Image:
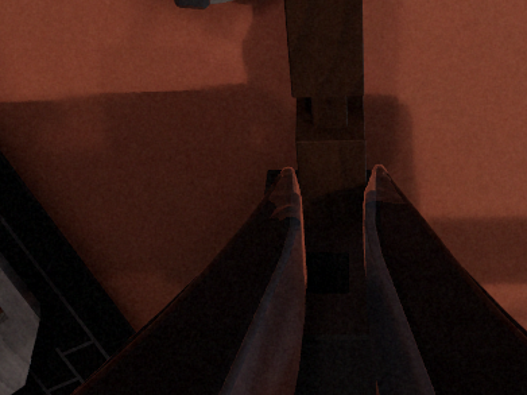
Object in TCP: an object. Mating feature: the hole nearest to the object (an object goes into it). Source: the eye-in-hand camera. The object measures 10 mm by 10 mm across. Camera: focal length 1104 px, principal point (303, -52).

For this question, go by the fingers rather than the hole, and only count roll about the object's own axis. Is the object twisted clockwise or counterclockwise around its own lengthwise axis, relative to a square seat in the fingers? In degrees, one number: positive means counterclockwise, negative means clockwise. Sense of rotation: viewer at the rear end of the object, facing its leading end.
+1

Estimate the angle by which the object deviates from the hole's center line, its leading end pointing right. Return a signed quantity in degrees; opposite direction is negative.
+1

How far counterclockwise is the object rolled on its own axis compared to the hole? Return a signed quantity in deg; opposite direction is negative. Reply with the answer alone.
+1

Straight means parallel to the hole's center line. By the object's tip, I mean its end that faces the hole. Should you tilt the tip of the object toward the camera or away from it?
toward

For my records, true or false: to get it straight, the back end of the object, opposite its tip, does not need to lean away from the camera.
False

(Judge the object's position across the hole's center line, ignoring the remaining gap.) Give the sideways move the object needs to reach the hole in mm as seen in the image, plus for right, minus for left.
-3.1 mm

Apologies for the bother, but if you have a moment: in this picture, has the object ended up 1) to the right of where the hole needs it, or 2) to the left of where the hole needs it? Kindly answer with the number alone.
1

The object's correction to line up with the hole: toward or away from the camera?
Away

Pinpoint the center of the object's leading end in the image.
(334, 198)

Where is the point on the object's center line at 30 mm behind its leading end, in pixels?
(327, 65)

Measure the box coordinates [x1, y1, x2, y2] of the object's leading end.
[302, 172, 367, 225]

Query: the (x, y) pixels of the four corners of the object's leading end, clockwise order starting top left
(302, 173), (364, 172), (367, 223), (302, 225)

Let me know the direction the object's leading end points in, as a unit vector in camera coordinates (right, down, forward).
[0.05, 0.77, 0.64]

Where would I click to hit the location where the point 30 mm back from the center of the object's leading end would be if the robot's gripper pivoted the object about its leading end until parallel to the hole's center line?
(330, 26)

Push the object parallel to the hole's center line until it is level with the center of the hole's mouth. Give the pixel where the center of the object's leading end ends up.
(336, 308)
